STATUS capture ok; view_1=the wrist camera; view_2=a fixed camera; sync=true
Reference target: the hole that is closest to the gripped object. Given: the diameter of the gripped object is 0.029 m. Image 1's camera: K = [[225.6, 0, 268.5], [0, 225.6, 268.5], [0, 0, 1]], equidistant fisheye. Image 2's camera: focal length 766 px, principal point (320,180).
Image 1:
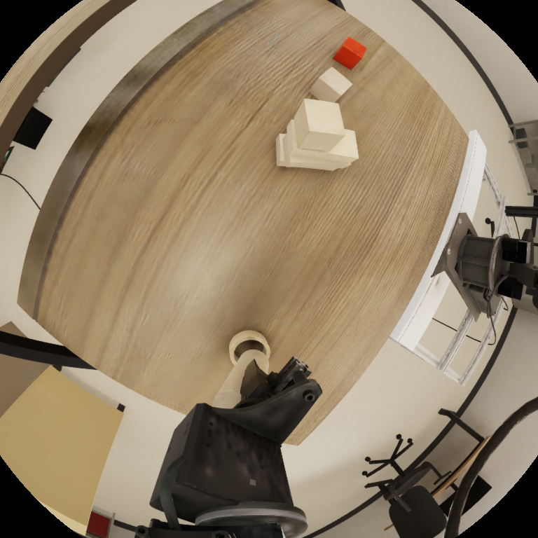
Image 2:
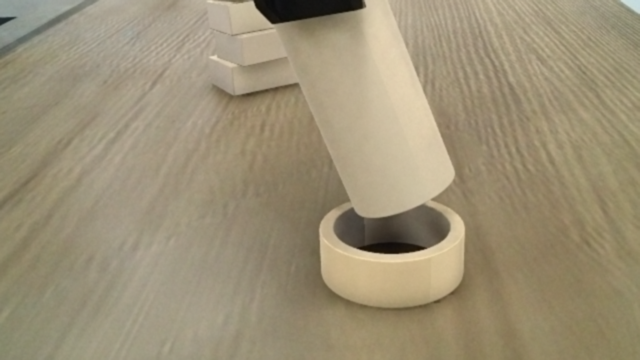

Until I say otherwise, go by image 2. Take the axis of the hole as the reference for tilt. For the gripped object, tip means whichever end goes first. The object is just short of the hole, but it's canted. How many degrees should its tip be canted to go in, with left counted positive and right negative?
+21°
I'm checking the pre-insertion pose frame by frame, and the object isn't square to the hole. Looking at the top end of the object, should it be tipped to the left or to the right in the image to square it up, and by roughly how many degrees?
To the right, about 21°
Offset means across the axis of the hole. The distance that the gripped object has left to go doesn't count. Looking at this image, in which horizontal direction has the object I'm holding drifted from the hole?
To the right.
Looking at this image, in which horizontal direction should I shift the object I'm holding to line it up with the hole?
To the left.
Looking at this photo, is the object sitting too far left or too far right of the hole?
It's sitting too far right.
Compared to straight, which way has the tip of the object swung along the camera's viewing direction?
Toward the camera
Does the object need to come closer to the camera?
No.
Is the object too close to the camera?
Yes.
